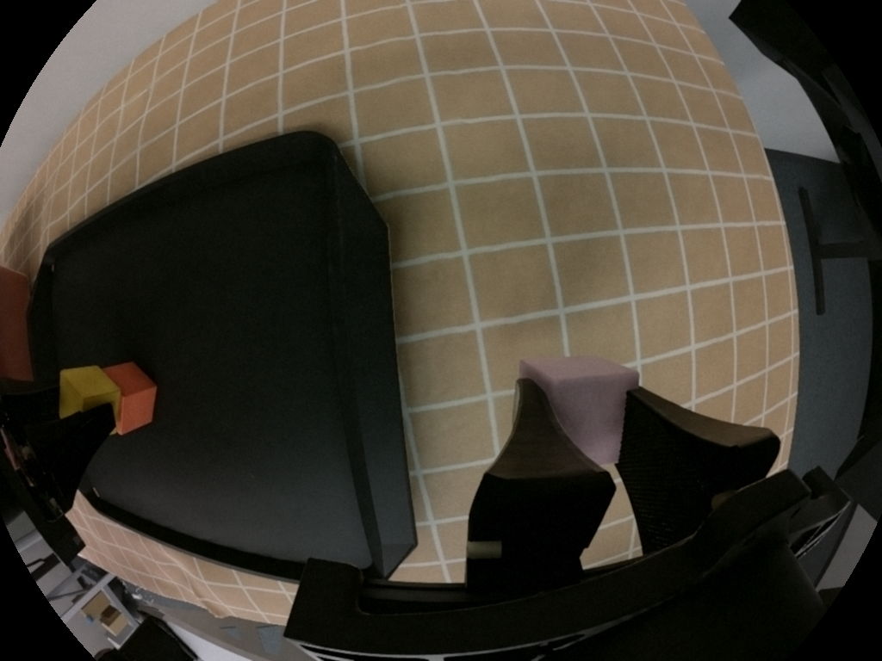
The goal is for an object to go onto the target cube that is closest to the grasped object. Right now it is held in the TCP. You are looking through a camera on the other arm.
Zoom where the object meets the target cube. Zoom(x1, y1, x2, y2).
zoom(40, 340, 170, 470)
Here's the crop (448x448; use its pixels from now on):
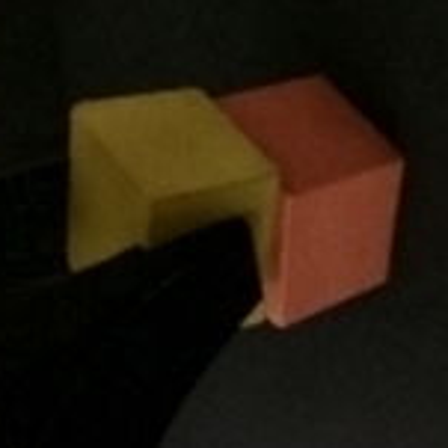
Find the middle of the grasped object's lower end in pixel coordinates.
[229, 202]
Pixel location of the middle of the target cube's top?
[239, 216]
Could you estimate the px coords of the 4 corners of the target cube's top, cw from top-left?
[205, 99], [288, 195], [280, 330], [197, 234]
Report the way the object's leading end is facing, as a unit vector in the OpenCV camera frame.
[-0.04, -0.01, 1.00]
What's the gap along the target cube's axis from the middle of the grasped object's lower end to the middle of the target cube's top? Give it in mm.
2.7 mm
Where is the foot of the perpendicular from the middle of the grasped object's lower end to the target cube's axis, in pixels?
[230, 219]
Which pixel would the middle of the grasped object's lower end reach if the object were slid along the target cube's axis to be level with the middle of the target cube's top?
[239, 199]
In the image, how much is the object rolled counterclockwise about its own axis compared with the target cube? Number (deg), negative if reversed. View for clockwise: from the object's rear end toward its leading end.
4
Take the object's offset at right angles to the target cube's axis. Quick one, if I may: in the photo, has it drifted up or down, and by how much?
Up, 3.2 mm
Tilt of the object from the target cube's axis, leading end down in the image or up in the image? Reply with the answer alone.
Down
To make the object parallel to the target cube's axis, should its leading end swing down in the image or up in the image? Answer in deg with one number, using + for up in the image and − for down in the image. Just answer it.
4
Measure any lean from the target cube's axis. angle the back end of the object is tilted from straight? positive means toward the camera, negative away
+4°
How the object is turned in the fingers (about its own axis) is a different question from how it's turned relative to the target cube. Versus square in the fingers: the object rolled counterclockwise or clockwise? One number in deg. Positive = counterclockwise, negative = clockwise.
-1
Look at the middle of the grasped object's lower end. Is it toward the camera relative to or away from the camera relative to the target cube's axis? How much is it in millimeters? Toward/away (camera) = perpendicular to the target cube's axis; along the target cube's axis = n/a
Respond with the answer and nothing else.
2.4 mm toward
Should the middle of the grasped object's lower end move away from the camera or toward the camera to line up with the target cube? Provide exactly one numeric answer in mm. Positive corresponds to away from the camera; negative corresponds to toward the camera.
2.4
